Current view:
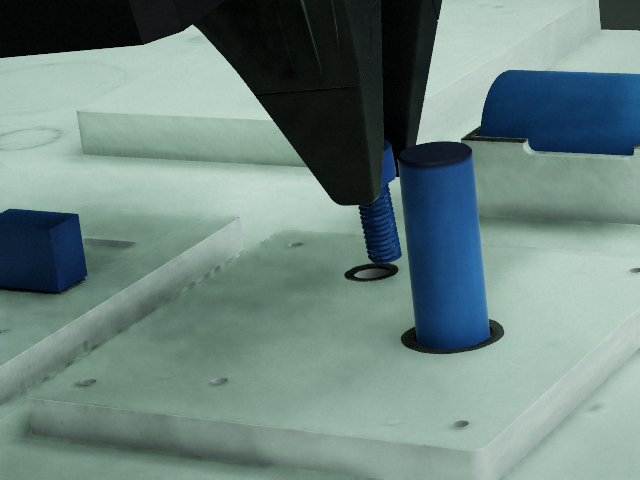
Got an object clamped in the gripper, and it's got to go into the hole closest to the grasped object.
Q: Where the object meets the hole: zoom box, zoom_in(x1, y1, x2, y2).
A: zoom_in(320, 170, 450, 300)
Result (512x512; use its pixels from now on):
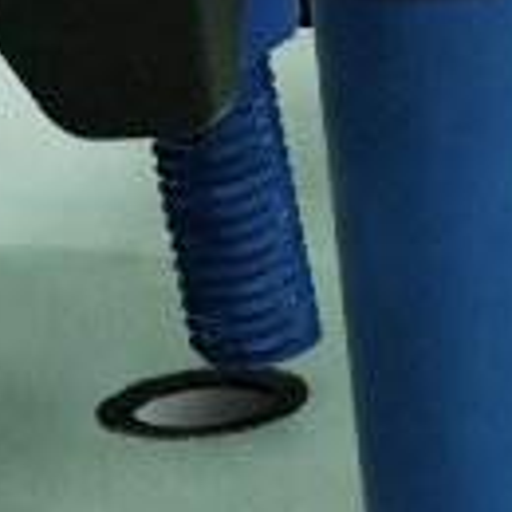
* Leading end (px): x=256, y=340
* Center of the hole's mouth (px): x=203, y=401
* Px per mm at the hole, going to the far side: 5.5
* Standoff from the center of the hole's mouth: 5 mm
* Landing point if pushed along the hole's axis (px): x=264, y=412
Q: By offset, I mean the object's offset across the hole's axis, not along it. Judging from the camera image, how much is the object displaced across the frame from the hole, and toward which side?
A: 4 mm toward the right
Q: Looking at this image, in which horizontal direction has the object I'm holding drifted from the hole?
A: To the right.
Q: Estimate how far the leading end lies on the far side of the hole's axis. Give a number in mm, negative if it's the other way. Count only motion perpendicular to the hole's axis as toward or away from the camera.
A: -3
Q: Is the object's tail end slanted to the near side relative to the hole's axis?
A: Yes
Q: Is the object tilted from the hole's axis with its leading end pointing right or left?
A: Right
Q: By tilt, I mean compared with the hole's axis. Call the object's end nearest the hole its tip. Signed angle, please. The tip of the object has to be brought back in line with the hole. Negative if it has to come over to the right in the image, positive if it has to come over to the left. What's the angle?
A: 4°
